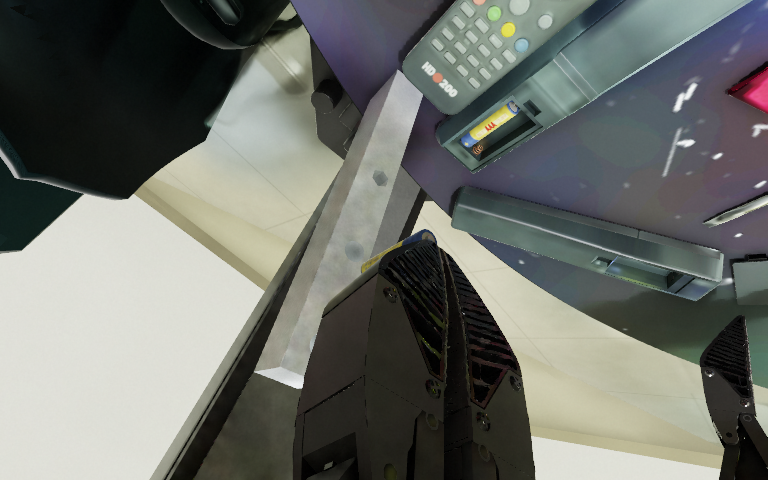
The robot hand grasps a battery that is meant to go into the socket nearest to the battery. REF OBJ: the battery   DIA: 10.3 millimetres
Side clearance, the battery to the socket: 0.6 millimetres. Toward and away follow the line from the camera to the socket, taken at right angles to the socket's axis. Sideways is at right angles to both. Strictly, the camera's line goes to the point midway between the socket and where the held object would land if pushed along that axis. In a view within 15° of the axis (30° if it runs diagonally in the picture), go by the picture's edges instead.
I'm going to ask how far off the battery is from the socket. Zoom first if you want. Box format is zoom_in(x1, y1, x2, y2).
zoom_in(290, 210, 430, 350)
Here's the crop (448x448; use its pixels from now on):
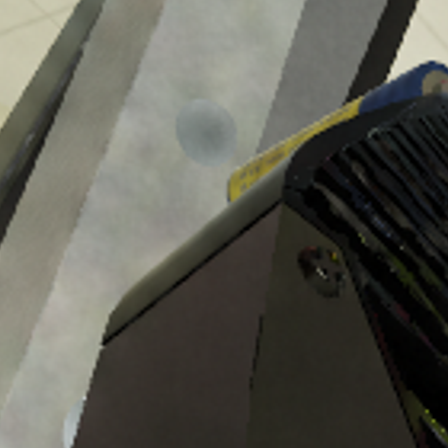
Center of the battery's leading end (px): (252, 197)
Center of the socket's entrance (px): (207, 132)
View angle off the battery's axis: 39.5°
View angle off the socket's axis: 34.4°
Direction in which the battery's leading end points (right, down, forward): [-0.59, 0.36, 0.72]
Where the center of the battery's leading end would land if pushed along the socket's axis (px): (212, 216)

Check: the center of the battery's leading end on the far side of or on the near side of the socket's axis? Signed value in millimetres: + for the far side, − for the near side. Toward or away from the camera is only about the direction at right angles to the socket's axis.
-6.7

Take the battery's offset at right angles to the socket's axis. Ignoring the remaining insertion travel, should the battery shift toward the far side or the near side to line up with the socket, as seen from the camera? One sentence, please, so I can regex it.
It should shift toward the far side.

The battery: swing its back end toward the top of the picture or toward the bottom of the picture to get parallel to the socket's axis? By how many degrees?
Down, 1.1°

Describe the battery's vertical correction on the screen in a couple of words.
Move it up
